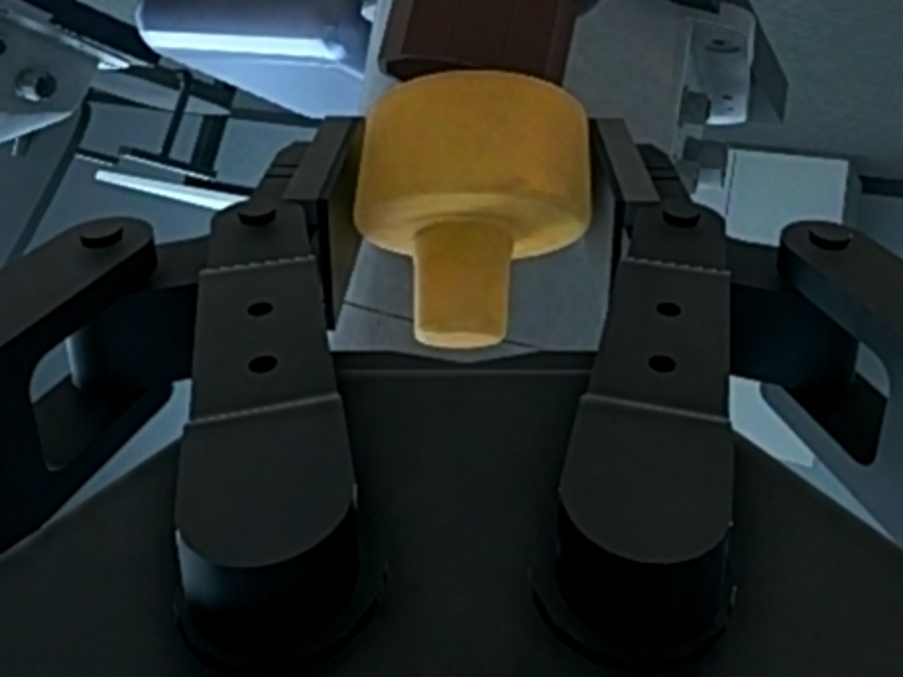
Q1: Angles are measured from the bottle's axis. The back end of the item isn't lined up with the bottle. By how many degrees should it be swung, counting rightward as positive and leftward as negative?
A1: -11°
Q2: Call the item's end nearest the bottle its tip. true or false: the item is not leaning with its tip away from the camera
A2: false
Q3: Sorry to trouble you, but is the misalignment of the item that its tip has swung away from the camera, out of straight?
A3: Yes
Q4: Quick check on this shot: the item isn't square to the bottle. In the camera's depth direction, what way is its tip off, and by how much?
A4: Away from the camera, 15°
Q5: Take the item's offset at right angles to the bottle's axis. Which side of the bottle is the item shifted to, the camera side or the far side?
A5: The camera side, 2.8 mm.
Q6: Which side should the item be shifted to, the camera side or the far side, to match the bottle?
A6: The far side, 2.8 mm.
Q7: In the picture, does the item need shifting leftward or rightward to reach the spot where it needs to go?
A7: It needs shifting leftward.
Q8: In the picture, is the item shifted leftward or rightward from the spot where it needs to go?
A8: It's shifted rightward.
